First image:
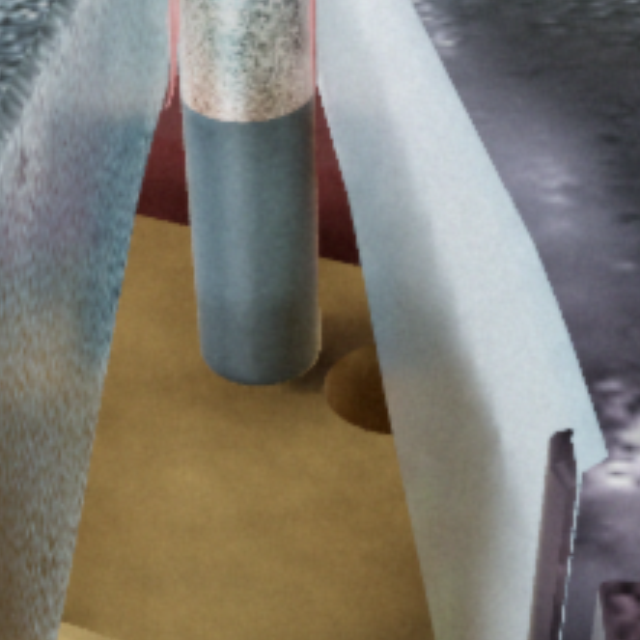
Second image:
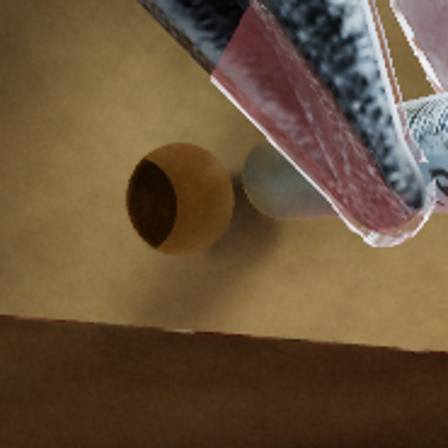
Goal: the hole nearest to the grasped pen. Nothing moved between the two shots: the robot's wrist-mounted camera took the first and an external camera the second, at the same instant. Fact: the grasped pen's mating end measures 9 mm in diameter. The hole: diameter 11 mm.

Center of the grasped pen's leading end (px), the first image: [260, 355]
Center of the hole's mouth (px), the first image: [401, 386]
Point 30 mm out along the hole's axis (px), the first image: [385, 17]
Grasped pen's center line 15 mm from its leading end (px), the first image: [251, 179]
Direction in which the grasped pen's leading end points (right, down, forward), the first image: [0.09, 0.88, 0.47]
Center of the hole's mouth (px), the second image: [180, 199]
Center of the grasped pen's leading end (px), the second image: [281, 176]
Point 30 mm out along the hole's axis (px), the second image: [289, 184]
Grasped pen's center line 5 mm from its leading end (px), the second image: [298, 173]
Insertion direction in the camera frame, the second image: [-0.31, 0.07, 0.95]
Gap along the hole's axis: 0.22 cm
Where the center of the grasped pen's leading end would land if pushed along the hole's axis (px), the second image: [274, 177]
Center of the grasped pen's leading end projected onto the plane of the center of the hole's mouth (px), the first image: [262, 379]

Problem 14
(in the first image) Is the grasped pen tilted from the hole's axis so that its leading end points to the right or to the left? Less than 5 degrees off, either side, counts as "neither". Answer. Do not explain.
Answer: neither

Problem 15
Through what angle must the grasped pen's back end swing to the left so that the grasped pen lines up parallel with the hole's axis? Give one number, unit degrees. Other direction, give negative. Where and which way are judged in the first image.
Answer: 1.3

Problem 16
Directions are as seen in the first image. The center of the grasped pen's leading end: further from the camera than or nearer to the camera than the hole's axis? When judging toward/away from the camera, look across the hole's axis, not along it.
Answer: Further
